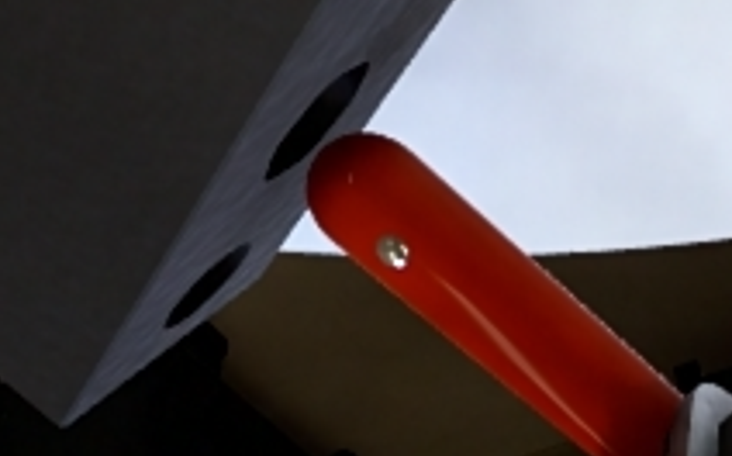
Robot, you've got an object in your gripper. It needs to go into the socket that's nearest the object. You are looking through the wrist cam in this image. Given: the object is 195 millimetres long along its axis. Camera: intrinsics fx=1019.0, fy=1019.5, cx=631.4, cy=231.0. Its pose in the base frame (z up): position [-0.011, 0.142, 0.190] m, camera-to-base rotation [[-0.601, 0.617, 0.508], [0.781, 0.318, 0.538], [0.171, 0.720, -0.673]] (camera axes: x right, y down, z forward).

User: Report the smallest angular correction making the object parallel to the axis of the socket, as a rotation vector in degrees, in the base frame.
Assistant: [0, 0, 0]

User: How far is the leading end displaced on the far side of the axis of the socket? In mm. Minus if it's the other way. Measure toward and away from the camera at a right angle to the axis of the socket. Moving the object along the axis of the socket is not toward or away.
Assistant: 1.6

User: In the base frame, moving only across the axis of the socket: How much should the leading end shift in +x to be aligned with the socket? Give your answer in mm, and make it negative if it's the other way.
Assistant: -3.3

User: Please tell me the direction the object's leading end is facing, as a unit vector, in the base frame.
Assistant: [0.00, -0.84, -0.55]

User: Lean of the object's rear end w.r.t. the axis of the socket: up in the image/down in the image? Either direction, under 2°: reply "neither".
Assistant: neither

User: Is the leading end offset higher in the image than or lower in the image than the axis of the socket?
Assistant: lower

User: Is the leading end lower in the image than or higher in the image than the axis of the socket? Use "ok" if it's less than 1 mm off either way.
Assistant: lower

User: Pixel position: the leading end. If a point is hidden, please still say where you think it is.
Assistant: (319,151)

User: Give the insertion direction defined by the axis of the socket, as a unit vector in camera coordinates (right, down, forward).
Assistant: [-0.75, -0.66, -0.08]

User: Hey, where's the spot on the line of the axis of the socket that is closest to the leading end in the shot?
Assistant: (332,135)

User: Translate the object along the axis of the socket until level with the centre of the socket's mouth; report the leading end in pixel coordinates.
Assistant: (305,138)

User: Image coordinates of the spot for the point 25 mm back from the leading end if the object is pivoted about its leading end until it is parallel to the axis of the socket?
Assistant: (452,266)
